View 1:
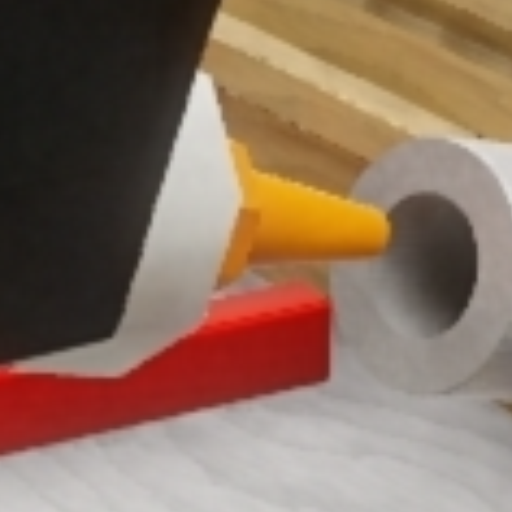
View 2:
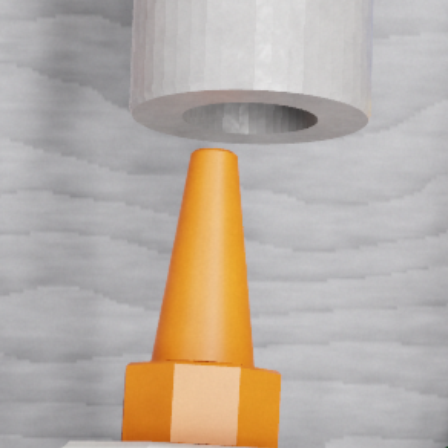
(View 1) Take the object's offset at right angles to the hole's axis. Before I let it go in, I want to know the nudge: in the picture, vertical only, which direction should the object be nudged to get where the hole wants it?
Down

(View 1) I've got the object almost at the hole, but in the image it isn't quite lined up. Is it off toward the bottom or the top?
top

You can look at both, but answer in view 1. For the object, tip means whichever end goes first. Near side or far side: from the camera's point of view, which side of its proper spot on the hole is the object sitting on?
Far side

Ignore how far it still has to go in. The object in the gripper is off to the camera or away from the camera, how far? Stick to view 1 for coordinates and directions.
Away from the camera, 2.6 mm.

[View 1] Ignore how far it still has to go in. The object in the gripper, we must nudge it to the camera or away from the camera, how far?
To the camera, 2.6 mm.
